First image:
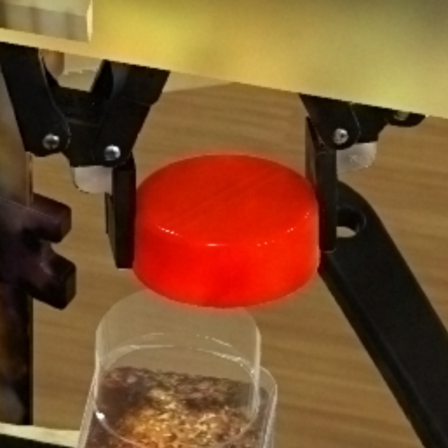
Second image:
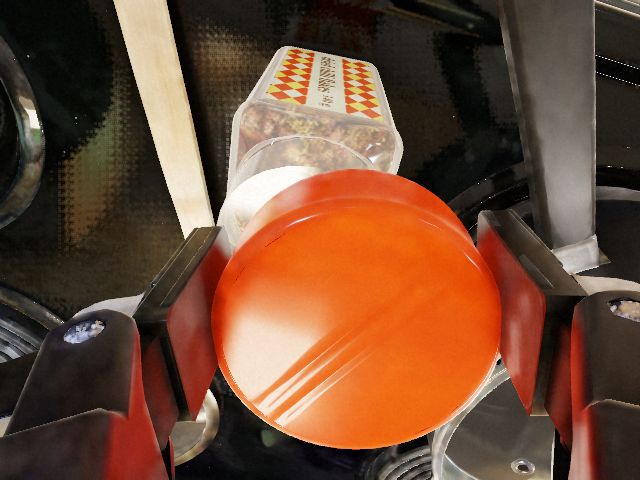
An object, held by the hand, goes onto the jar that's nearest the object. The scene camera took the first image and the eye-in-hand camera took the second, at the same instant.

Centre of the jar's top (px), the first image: [178, 341]
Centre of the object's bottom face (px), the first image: [225, 259]
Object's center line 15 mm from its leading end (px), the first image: [224, 216]
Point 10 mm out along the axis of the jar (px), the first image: [179, 317]
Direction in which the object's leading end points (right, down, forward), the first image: [0.02, 0.86, 0.51]
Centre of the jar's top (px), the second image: [301, 246]
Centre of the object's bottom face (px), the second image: [352, 289]
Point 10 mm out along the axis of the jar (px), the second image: [299, 266]
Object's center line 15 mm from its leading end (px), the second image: [353, 323]
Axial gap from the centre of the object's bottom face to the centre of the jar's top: 27.8 mm
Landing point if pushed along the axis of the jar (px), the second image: [349, 227]
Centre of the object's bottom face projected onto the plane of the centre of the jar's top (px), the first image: [222, 326]
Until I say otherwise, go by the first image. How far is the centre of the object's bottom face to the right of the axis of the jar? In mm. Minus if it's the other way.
13.2
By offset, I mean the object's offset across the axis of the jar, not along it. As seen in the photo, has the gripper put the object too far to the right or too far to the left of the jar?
It has put it too far to the right.
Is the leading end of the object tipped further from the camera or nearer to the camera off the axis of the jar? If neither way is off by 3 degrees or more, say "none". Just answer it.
Nearer
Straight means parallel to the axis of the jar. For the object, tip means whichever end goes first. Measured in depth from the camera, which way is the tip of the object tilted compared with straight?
Toward the camera
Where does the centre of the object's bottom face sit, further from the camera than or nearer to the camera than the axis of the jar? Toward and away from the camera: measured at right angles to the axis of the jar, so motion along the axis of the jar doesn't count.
Further
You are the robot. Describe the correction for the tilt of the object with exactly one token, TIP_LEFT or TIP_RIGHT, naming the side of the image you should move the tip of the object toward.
TIP_LEFT
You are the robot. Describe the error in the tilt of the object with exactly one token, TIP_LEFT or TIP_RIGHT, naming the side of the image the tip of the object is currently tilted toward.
TIP_RIGHT
